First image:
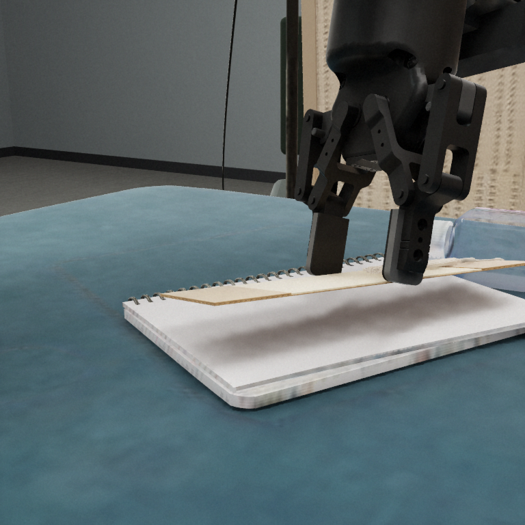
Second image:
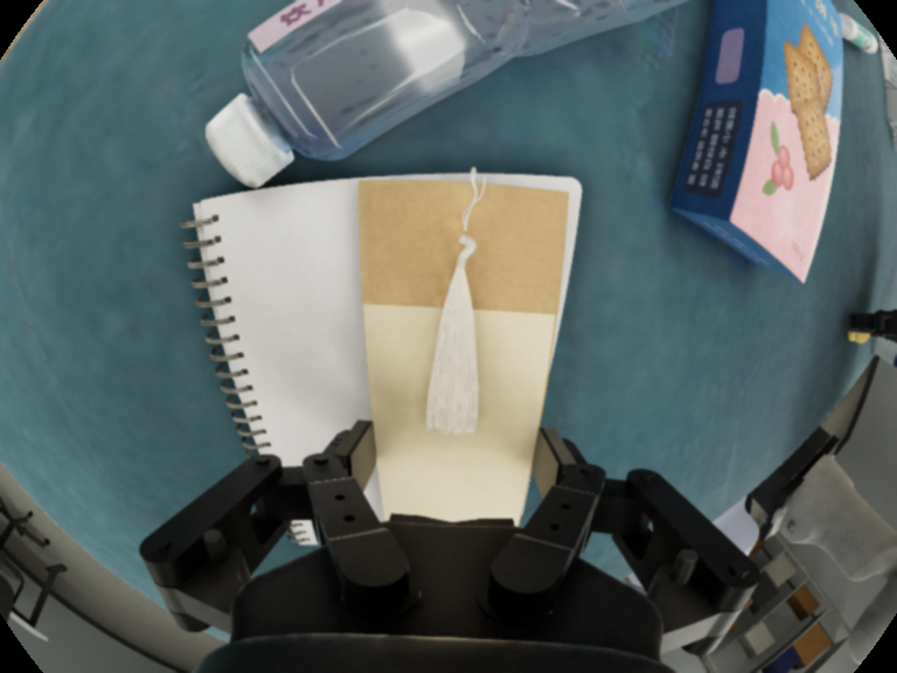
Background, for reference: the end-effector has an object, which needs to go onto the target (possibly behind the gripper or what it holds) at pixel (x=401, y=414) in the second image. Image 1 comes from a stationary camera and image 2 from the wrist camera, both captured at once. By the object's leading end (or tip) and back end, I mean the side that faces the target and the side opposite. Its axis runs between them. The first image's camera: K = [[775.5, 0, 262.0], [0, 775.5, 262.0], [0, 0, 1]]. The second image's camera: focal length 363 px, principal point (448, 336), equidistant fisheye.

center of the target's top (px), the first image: (338, 307)
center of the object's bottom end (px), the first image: (360, 279)
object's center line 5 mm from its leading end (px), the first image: (360, 270)
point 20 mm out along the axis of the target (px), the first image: (338, 275)
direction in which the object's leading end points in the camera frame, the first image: [0.07, 1.00, 0.07]
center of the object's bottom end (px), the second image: (454, 443)
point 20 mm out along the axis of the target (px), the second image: (403, 442)
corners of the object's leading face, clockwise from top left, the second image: (359, 173), (568, 179), (505, 575), (393, 569)
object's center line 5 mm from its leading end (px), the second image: (454, 450)
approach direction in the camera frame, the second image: [-0.16, -0.42, 0.90]
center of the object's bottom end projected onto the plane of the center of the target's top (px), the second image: (446, 411)
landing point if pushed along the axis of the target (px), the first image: (359, 317)
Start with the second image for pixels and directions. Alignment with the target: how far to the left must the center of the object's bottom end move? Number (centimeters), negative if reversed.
2.13
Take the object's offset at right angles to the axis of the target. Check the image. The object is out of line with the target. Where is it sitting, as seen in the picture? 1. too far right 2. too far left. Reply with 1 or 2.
1
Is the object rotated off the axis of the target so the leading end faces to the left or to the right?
right
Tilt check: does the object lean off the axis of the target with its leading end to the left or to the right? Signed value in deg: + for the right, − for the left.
12
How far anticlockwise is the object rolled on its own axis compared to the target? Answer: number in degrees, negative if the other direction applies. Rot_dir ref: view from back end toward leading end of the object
-1
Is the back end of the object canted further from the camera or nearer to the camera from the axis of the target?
nearer
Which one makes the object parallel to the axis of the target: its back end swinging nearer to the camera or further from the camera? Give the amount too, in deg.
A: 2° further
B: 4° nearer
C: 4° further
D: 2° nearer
C
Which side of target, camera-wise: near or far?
Far.
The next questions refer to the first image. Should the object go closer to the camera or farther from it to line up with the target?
Farther
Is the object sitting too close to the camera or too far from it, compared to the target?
Too close
